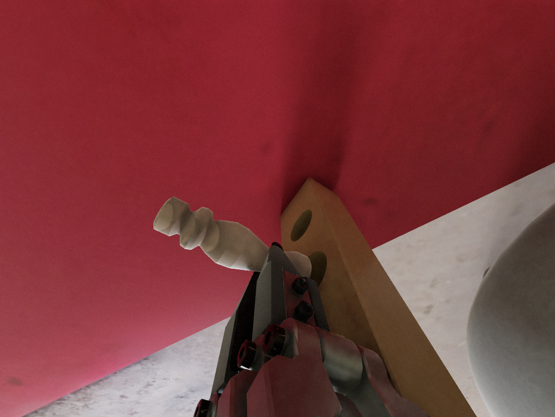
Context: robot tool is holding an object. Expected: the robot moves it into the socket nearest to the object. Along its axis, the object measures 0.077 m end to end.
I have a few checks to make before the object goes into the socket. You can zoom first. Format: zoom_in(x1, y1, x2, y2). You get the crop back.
zoom_in(80, 120, 360, 400)
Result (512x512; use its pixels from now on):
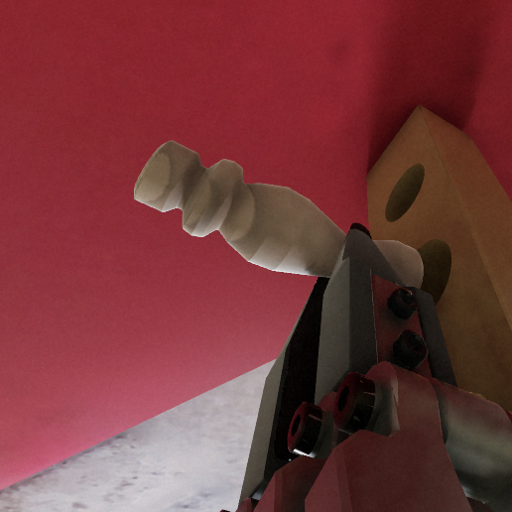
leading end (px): [402, 287]
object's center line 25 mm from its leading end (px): [330, 250]
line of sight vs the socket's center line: 60.2°
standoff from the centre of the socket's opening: 8.5 mm
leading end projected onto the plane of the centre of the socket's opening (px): [425, 298]
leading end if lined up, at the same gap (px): [399, 269]

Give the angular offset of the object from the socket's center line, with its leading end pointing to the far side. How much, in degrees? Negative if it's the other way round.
-0.2

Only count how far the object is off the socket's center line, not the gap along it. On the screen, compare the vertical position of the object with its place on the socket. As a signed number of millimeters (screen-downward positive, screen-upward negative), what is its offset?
+4.6 mm

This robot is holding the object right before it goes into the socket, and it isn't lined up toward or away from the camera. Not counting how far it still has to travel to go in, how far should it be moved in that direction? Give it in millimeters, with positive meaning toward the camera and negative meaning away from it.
-6.5 mm

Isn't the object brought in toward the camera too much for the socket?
Yes

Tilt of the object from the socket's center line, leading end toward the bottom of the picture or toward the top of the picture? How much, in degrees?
1.2° down

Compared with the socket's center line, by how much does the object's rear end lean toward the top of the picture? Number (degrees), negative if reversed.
1.2
